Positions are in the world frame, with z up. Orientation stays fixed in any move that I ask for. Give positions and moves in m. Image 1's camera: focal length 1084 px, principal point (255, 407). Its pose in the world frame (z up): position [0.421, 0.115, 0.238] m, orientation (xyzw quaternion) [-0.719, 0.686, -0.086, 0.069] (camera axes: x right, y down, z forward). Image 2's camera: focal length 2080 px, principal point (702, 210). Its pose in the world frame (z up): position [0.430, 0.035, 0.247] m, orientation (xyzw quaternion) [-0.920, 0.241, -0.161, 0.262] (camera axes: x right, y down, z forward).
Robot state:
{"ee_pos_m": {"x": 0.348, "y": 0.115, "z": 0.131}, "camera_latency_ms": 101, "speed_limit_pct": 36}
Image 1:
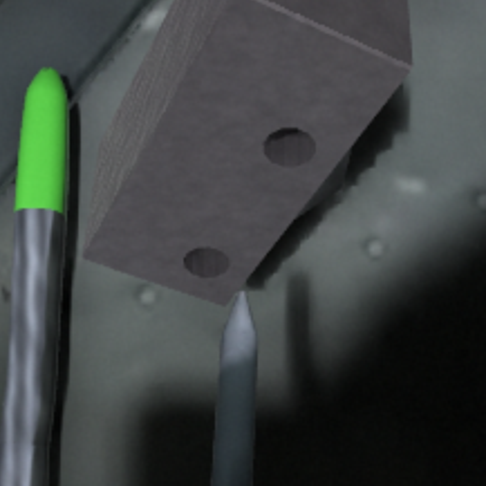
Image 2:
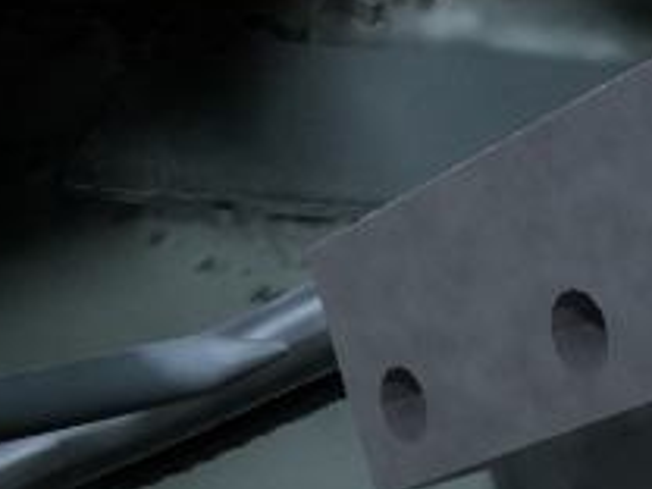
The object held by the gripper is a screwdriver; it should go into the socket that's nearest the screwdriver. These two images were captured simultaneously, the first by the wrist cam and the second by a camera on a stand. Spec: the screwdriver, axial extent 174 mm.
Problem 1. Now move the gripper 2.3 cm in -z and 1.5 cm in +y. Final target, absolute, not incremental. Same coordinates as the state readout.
{"x": 0.348, "y": 0.130, "z": 0.108}
